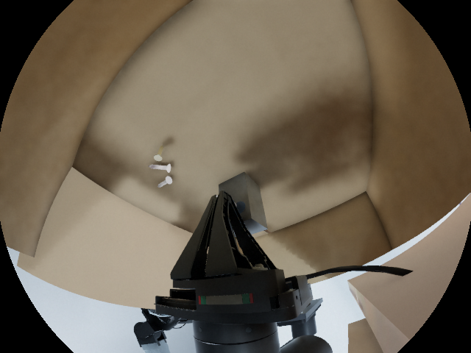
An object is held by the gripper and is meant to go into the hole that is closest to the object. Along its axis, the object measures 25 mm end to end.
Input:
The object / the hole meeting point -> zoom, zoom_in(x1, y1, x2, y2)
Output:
zoom_in(190, 140, 290, 240)
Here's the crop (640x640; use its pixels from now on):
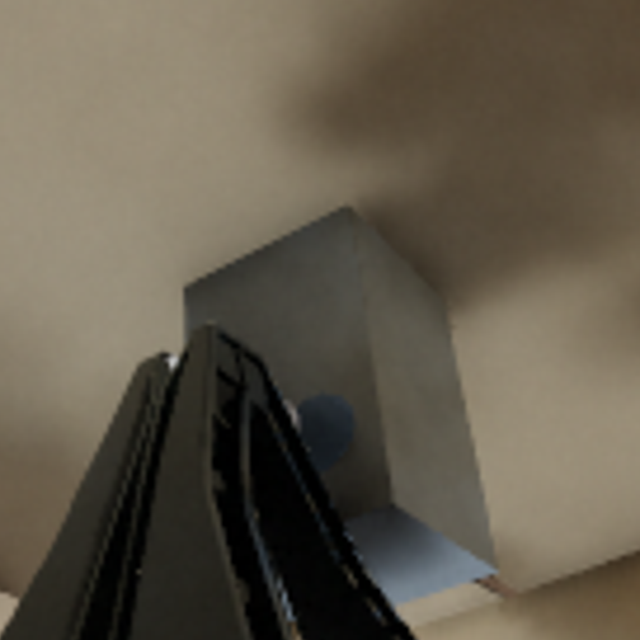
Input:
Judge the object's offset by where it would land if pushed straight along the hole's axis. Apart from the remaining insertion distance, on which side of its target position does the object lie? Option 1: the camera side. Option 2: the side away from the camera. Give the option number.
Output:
2
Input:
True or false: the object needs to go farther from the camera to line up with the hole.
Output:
False
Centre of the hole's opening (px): (317, 433)
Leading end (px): (272, 428)
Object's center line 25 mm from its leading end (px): (172, 359)
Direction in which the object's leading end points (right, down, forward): [0.53, 0.50, 0.69]
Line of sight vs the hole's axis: 41°
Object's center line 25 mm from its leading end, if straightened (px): (168, 357)
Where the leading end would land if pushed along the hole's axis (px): (292, 441)
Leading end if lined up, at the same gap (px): (297, 420)
